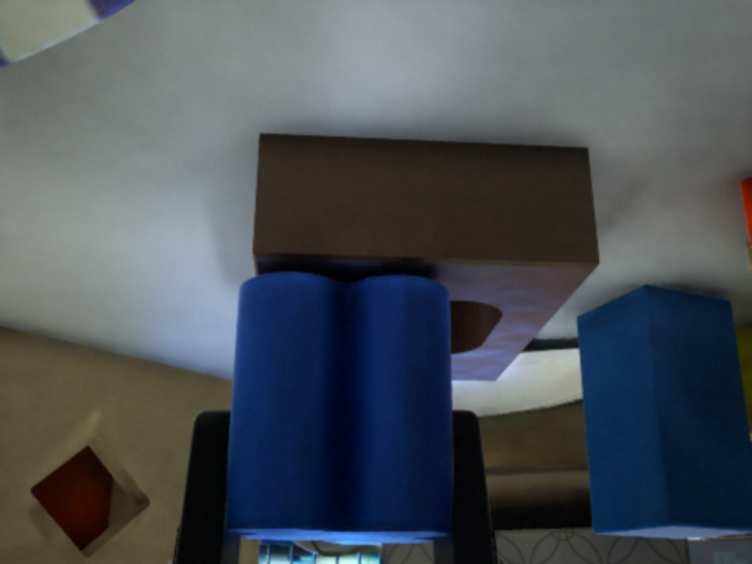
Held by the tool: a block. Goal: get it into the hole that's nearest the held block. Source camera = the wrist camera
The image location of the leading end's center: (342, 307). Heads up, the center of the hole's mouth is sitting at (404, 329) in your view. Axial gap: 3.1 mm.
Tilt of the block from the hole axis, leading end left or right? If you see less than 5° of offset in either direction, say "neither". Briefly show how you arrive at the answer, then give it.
Leading end at (342, 307)
30 mm back along its center line: (340, 474)
If it were straight, that would be at (339, 474)
The difference has a component of 0.9 px right
At about 5.86 px/mm, that's 0.9 / 5.86 = 0.2 mm
Its rear end leans asin(0.2 / 30) = 0° that way
Final answer: neither

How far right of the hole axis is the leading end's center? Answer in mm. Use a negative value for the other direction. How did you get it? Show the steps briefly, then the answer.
Leading end at (342, 307), hole at (404, 329)
Gap along the axis ≈ 3.1 mm
Pushed straight in, it lands at (342, 292)
Its miss has a component of 61.3 px left
Scale that way ≈ 5.07 px/mm
Offset = 61.3 / 5.07 = 12.1 mm
Final answer: -12.1

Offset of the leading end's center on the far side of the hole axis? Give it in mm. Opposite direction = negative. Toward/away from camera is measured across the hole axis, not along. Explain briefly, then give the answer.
Leading end at (342, 307), hole at (404, 329)
Gap along the axis ≈ 3.1 mm
Pushed straight in, it lands at (342, 292)
Its miss has a component of 37.0 px closer to the camera
Scale that way ≈ 1.63 px/mm
Offset = 37.0 / 1.63 = 22.7 mm
Final answer: -22.7

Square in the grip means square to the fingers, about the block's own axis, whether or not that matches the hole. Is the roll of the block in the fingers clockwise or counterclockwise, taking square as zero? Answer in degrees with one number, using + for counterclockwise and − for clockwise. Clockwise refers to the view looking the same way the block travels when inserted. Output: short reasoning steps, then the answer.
Across its leading end, its midline runs from (242, 305) to (440, 310)
Square in the fingers, that would run from (242, 306) to (440, 309)
So it's rolled about 1° clockwise
Final answer: -1

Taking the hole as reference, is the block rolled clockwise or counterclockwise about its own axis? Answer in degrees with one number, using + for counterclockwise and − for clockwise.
0

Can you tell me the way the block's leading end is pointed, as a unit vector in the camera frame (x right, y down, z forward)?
[0.00, -0.94, 0.35]

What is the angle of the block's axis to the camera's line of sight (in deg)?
71°
